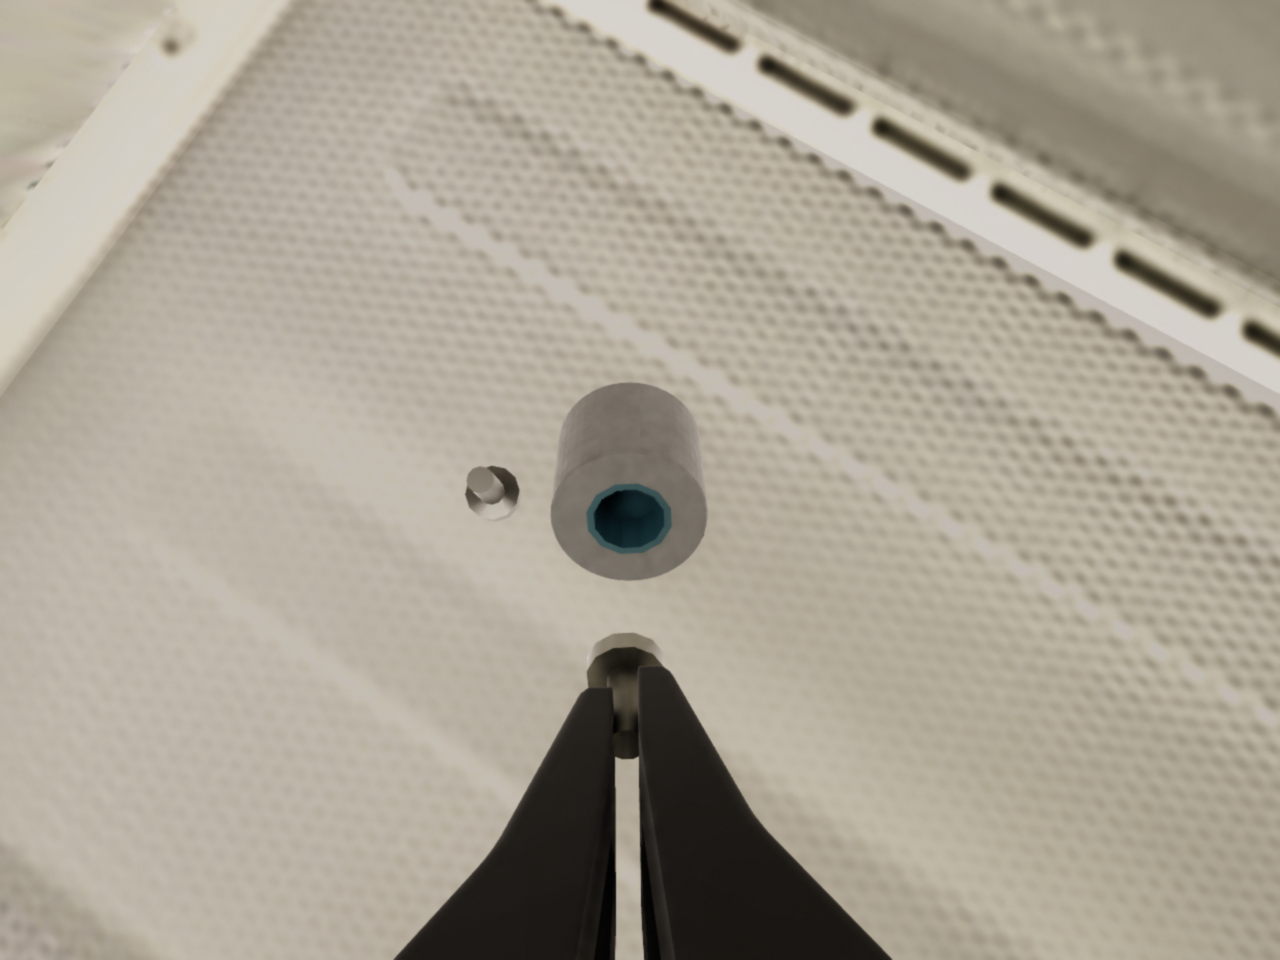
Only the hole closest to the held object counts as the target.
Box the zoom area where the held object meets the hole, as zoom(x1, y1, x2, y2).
zoom(300, 310, 780, 790)
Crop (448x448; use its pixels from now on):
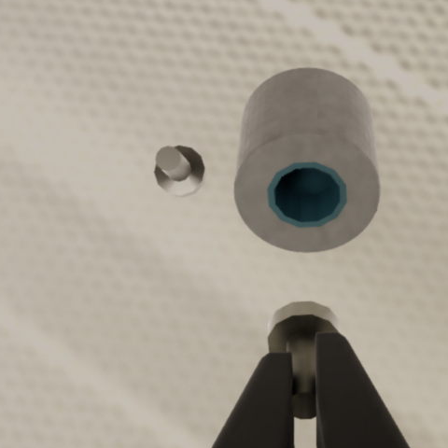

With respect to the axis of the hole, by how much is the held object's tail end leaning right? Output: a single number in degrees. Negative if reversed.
1

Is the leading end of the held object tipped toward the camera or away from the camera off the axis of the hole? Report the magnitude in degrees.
away, 1°

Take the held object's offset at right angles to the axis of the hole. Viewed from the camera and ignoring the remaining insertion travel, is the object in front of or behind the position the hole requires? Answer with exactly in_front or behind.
in_front

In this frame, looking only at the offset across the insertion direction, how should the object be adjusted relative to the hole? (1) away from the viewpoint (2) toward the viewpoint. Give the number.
1
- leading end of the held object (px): x=304, y=329
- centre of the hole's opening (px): x=307, y=195
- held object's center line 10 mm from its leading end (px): x=304, y=386
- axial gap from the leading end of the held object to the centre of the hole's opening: 33 mm
